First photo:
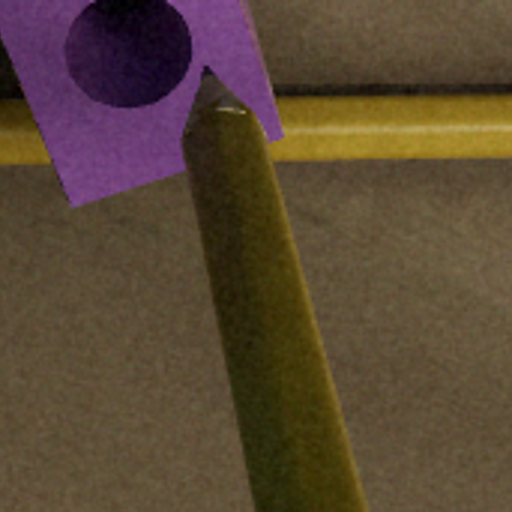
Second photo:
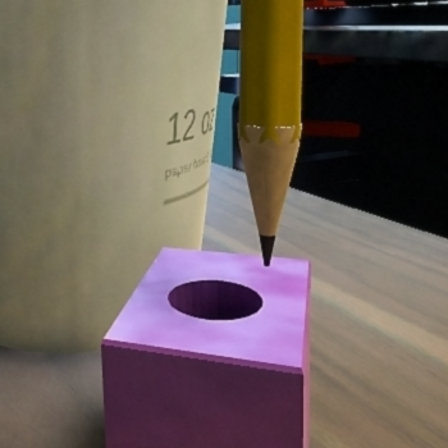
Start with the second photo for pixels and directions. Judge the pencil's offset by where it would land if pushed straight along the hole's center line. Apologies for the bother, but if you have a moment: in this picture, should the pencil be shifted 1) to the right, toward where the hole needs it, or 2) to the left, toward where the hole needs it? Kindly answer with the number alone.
2
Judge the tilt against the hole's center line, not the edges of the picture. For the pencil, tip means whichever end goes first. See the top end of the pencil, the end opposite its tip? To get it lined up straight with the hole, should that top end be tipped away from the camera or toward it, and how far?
Toward the camera, 4 degrees.
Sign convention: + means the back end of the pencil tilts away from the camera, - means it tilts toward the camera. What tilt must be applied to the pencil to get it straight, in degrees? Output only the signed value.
-4
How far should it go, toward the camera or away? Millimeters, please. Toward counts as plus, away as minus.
-2 mm
